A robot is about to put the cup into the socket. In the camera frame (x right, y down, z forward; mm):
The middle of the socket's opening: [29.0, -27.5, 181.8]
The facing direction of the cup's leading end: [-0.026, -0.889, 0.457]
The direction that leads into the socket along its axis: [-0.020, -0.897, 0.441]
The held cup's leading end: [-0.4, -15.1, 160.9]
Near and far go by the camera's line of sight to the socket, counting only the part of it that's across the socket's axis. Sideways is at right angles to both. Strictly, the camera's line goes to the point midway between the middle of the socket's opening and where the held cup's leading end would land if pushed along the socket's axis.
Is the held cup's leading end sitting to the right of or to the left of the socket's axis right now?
left
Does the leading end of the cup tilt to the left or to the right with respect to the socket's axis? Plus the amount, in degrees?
left, 1°
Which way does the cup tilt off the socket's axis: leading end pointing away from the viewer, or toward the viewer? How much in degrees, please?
away, 1°
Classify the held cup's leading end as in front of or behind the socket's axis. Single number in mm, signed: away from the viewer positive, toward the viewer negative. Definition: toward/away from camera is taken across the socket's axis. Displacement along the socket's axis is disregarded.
-16.6
